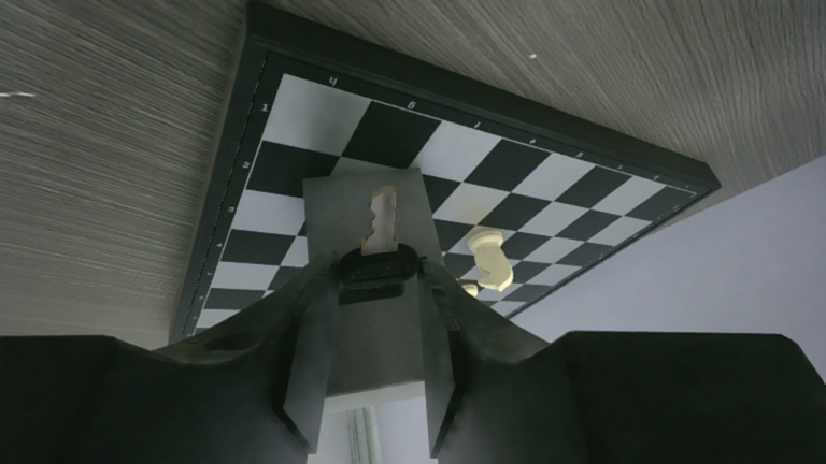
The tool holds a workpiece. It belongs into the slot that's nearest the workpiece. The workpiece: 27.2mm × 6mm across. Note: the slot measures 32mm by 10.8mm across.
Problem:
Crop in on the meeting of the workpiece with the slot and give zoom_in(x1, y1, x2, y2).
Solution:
zoom_in(240, 100, 580, 440)
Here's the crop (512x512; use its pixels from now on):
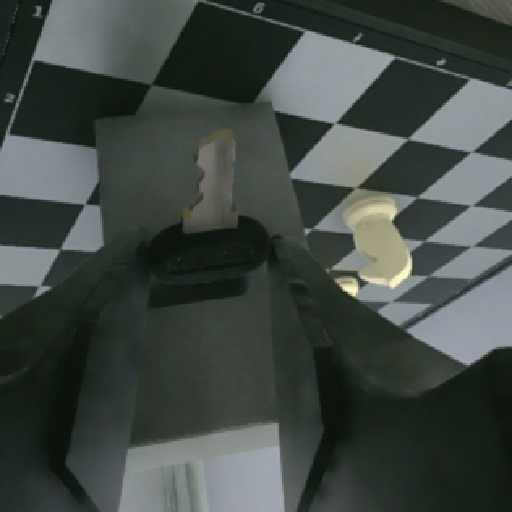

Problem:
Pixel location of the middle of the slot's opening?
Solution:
(192, 284)

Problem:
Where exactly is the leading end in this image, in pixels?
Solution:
(209, 273)

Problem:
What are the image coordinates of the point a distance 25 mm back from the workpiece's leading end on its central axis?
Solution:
(209, 233)

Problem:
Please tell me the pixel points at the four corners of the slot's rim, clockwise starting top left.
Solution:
(132, 275), (245, 259), (252, 294), (136, 311)

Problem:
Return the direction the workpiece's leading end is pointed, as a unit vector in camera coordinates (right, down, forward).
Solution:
[-0.08, 0.43, 0.90]

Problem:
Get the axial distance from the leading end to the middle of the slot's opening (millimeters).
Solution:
26.9

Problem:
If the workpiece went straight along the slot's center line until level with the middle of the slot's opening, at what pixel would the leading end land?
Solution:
(209, 315)

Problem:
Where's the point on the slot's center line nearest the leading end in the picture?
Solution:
(190, 239)

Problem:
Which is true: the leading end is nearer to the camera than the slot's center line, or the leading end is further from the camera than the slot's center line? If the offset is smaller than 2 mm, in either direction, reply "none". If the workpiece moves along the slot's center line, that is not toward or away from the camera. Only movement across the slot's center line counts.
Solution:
nearer

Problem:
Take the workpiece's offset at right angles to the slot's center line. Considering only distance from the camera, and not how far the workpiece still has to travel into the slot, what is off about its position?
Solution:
It is too close to the camera

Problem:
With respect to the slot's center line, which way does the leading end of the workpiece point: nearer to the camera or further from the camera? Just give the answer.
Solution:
further

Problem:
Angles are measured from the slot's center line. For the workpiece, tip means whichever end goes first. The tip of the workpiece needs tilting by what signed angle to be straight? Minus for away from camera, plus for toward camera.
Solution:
+6.3°

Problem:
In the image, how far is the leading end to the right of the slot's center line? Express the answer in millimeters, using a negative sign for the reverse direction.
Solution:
4.3

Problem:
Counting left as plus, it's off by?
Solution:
-4.3 mm

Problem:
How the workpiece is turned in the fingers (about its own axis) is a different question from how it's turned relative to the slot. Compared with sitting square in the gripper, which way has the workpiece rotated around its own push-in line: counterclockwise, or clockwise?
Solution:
It has rotated counterclockwise, by 9.4 degrees.

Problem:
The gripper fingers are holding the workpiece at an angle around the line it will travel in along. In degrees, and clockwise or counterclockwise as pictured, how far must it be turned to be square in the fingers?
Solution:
9.4 degrees, clockwise
